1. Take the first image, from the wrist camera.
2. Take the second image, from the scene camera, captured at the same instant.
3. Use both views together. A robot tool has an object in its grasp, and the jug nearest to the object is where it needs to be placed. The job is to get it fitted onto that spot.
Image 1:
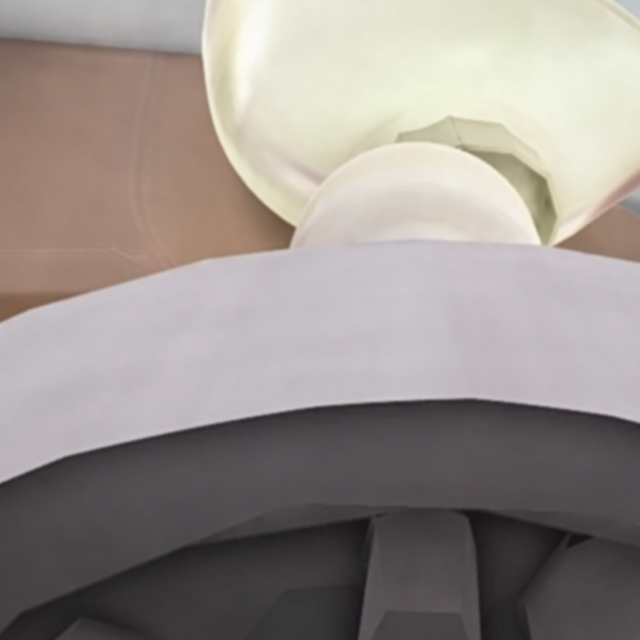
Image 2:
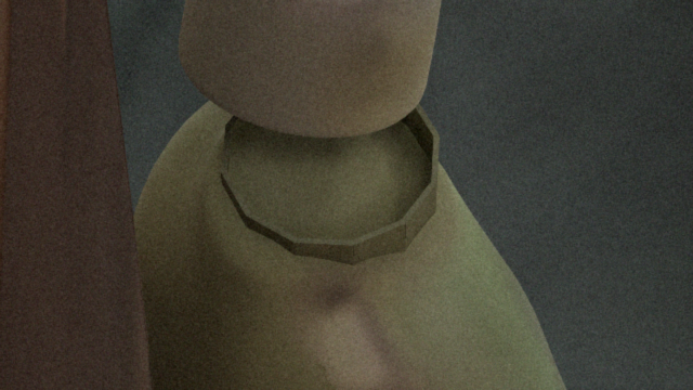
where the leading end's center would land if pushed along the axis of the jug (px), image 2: x=302, y=103
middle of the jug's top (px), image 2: x=330, y=153
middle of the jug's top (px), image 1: x=464, y=231

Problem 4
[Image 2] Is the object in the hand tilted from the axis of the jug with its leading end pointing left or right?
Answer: left

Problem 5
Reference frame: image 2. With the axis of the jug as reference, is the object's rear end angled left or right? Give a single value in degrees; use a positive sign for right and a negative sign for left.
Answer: 10
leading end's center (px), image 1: x=415, y=261
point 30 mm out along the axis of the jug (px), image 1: x=493, y=306
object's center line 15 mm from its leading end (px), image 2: x=312, y=11
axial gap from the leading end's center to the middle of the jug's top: 15 mm
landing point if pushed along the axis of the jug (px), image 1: x=405, y=226
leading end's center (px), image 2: x=301, y=66
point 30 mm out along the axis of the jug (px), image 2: x=330, y=76

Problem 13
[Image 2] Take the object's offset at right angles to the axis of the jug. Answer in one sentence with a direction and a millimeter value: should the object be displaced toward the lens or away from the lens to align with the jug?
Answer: It should be displaced 14 mm toward the lens.

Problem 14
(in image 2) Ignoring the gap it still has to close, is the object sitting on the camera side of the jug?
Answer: No
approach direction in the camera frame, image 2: [0.00, 0.56, 0.83]

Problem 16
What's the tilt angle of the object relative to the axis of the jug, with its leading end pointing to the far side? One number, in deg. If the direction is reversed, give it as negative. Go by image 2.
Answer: -20

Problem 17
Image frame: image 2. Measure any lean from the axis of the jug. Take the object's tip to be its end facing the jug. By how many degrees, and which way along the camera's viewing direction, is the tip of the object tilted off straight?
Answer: 20° toward the camera
